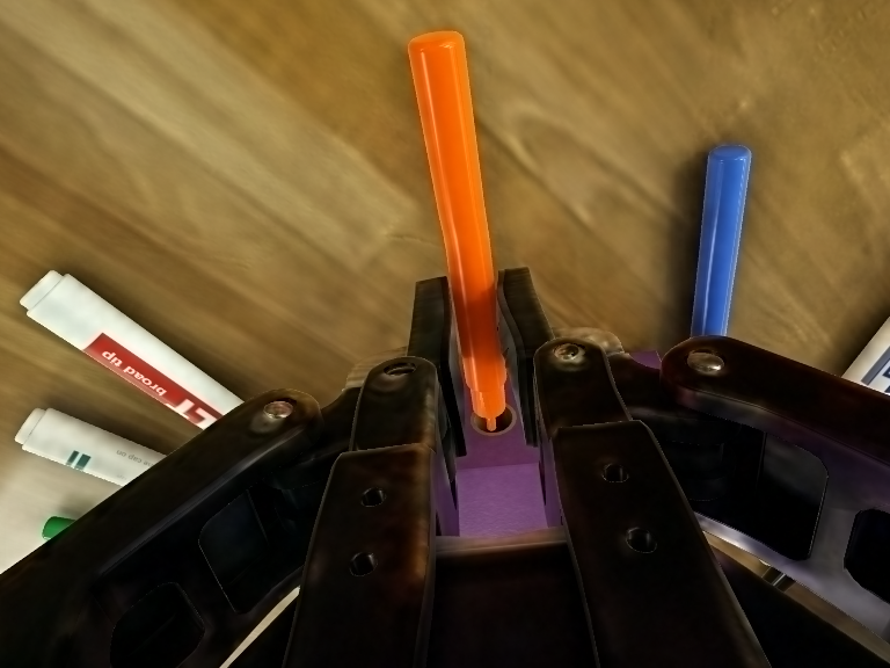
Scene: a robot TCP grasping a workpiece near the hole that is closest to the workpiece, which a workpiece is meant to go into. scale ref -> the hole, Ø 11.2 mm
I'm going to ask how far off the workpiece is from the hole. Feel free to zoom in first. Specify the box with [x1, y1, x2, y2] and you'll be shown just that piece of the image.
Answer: [400, 310, 600, 510]
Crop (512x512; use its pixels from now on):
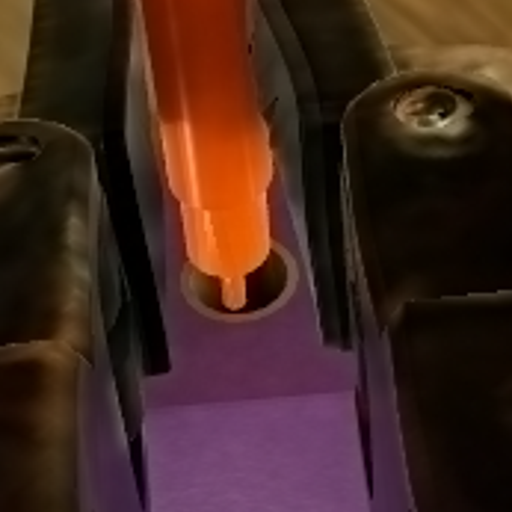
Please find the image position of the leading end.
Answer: (235, 305)
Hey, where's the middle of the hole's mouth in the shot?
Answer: (239, 276)
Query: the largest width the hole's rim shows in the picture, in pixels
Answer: 98 px
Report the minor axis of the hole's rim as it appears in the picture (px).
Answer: 72 px
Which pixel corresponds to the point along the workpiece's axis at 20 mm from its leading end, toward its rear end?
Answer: (216, 173)
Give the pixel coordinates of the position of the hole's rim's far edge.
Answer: (233, 241)
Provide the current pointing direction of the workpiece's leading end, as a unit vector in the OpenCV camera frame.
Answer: [0.15, 0.76, 0.63]
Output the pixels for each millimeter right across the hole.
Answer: 8.7
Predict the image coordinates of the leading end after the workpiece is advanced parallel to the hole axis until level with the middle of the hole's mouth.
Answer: (240, 336)
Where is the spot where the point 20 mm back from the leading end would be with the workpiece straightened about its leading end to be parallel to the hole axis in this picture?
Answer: (215, 171)
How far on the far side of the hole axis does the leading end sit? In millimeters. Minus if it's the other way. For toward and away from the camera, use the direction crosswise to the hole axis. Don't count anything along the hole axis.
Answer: -8.8
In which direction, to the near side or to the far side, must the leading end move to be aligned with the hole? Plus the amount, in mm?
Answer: Far side, 8.8 mm
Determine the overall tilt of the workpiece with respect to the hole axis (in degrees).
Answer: 1 deg
